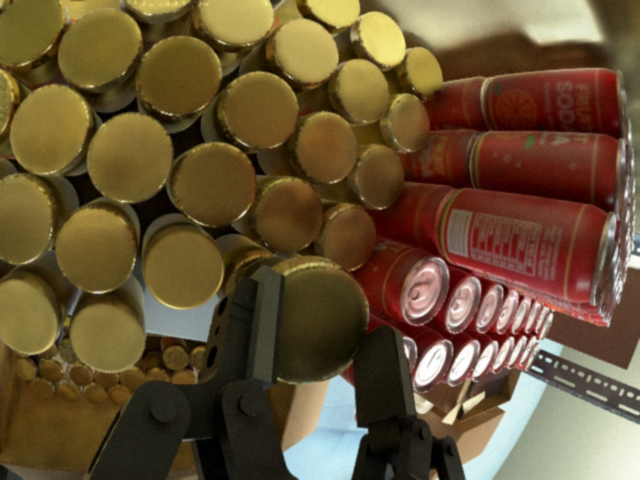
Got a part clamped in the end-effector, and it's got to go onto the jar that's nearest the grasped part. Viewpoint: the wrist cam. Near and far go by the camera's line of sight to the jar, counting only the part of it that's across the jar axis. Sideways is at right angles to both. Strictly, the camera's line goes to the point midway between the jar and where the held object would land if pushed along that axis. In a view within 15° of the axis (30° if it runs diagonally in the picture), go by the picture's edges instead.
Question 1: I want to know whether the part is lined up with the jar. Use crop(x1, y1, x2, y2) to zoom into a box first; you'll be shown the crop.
crop(160, 130, 450, 420)
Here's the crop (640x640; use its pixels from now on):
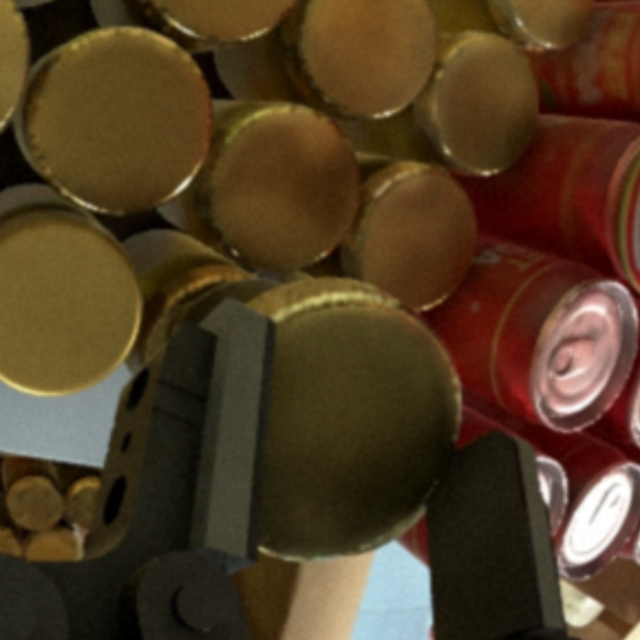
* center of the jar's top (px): (374, 471)
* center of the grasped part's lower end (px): (316, 416)
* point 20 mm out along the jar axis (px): (431, 516)
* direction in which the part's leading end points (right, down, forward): [-0.43, -0.13, 0.89]
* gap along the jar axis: 7.0 mm
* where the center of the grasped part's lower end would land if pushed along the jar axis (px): (298, 401)

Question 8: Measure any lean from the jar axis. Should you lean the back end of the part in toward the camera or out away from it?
away

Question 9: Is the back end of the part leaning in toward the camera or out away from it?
toward

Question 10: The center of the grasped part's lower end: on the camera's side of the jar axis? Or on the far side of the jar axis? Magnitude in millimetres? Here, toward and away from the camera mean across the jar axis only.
27.0 mm to the camera's side

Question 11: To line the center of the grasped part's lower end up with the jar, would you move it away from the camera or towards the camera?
away
